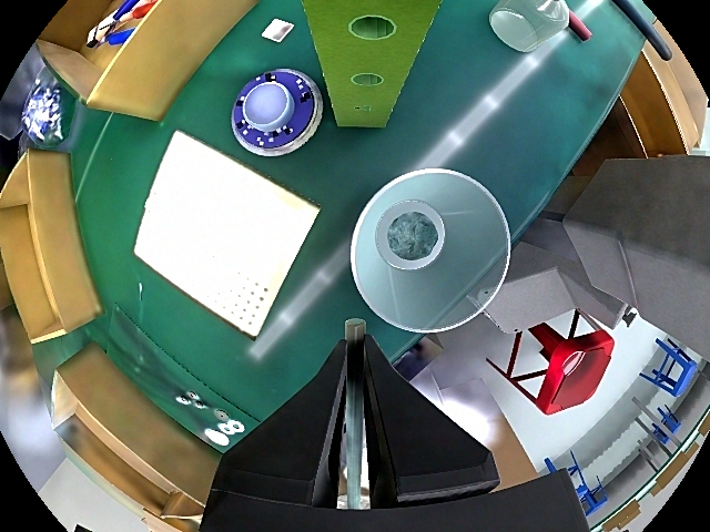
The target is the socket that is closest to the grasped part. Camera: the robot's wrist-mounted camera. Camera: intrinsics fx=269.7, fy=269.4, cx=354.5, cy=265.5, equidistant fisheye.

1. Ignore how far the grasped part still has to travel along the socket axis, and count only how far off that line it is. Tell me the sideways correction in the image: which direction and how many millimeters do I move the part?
Right, 2.3 mm
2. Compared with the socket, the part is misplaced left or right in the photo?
Left
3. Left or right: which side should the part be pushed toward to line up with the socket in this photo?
right
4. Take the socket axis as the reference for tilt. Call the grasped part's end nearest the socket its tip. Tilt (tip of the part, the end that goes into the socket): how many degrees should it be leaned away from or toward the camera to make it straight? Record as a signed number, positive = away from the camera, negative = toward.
-7°
